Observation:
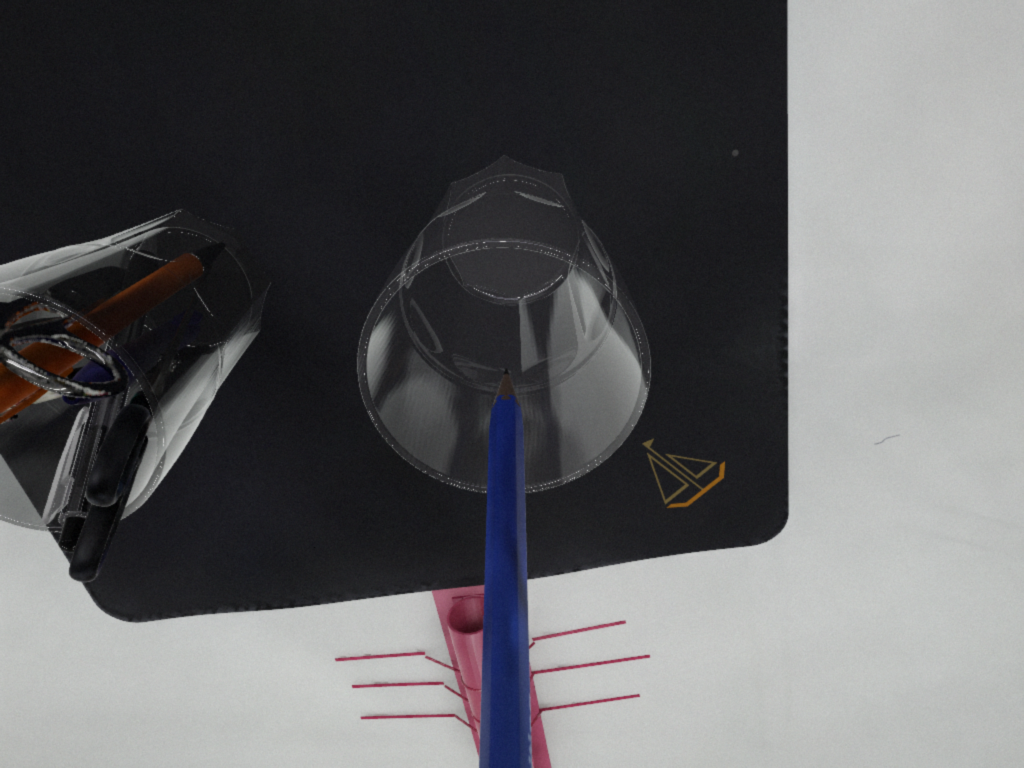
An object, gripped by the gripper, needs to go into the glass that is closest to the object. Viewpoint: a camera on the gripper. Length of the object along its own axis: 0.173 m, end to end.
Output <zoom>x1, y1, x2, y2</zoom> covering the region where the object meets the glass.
<zoom>200, 130, 670, 600</zoom>
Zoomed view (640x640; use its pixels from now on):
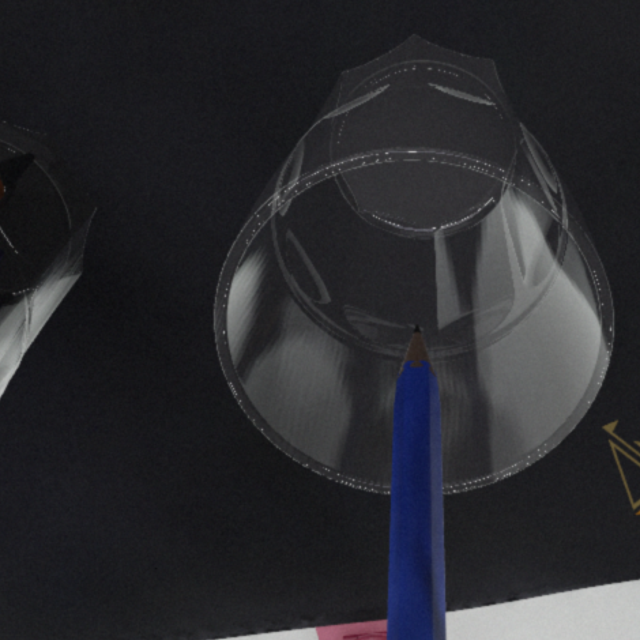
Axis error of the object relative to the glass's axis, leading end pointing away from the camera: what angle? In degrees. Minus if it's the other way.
-6
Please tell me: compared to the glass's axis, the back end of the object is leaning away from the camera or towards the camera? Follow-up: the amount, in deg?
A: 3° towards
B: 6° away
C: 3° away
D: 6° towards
B
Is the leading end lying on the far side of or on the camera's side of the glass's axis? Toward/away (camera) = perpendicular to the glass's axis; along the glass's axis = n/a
camera's side
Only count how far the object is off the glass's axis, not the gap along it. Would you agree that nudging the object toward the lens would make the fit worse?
Yes
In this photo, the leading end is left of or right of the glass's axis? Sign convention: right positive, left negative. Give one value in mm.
0.6
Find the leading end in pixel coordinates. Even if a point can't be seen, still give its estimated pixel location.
(417, 325)
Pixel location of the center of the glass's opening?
(413, 340)
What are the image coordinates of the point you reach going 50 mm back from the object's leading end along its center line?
(416, 519)
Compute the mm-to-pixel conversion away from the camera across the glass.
4.4
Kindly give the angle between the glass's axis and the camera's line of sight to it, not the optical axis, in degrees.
30°
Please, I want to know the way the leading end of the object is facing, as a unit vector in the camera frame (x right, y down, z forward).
[0.00, -0.60, 0.80]
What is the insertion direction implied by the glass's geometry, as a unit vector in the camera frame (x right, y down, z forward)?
[0.02, -0.50, 0.86]
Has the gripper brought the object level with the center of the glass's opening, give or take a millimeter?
no
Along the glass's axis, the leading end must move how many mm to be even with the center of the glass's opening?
4.2 mm
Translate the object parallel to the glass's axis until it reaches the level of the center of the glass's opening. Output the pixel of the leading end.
(417, 314)
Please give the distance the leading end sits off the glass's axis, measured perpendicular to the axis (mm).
5.7 mm
